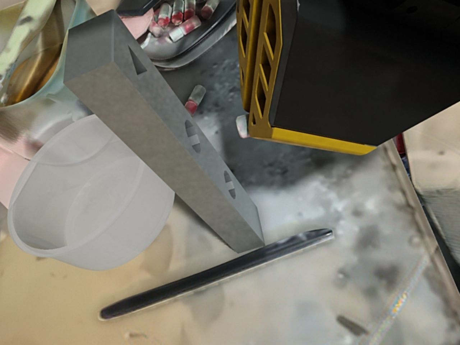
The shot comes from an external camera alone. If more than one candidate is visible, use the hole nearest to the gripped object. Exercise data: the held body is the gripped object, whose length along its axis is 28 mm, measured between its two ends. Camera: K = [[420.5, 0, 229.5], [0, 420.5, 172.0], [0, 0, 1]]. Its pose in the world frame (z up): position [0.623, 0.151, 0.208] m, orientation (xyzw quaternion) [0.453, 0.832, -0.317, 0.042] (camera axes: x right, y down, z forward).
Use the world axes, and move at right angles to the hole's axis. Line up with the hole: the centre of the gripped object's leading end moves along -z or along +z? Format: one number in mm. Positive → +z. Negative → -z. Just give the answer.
-2
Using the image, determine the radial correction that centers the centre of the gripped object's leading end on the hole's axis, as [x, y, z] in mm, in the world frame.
[-4.0, -4.4, -2.3]
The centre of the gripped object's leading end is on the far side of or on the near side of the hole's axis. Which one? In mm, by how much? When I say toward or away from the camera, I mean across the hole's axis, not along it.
6 mm to the near side
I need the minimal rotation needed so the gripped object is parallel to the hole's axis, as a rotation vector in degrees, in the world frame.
[5, 6, 0]
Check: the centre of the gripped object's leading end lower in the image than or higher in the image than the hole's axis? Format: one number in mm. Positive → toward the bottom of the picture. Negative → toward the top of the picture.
3
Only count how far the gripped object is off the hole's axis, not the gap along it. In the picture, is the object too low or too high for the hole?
It's too low in the picture.
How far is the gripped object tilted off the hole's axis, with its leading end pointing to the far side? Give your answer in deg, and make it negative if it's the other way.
-6
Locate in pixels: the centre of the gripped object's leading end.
(238, 128)
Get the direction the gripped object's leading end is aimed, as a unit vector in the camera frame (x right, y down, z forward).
[-0.96, 0.25, 0.11]
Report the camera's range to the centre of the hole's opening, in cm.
16.6 cm
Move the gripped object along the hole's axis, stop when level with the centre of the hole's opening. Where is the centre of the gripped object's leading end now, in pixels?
(192, 145)
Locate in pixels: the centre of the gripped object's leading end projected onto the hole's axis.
(237, 120)
